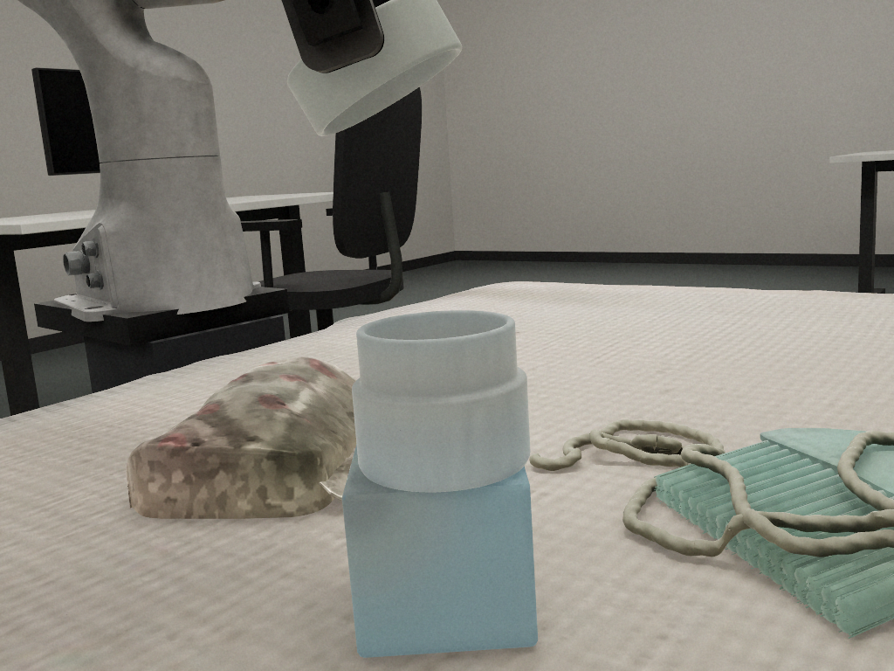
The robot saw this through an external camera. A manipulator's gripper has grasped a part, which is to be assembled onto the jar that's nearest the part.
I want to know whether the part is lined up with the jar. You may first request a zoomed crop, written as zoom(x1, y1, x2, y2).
zoom(140, 0, 620, 480)
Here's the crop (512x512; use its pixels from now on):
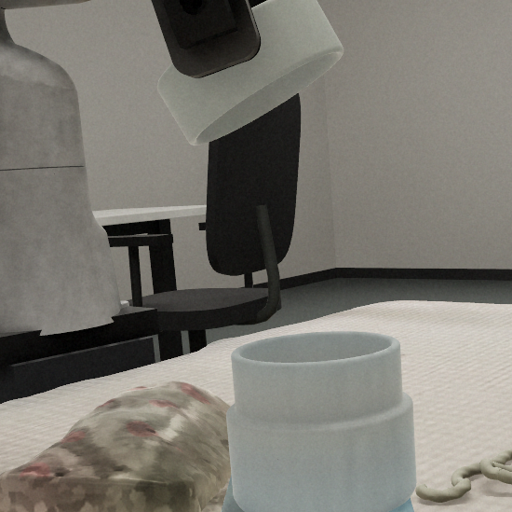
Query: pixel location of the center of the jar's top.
x=315, y=345
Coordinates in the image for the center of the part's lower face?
x=267, y=99
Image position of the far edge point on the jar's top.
x=313, y=331
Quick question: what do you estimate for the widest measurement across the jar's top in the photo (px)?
168 px
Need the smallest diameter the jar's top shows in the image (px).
31 px
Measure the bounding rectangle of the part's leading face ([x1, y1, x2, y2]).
[190, 49, 345, 146]
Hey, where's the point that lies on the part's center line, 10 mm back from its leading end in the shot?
x=249, y=67
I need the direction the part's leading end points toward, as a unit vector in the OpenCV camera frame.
[0.51, 0.85, 0.14]
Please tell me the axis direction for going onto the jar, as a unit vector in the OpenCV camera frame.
[0.06, 0.98, 0.20]
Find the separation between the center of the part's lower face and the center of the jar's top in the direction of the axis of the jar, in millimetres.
65.9 mm
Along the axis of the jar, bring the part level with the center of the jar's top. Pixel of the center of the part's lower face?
x=285, y=331
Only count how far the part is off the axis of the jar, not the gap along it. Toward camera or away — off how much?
26.1 mm away from the camera.
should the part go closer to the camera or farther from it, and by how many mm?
closer to the camera, 26.1 mm
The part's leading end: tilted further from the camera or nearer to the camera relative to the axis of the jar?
Nearer
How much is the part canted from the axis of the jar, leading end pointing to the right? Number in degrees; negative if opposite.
+27
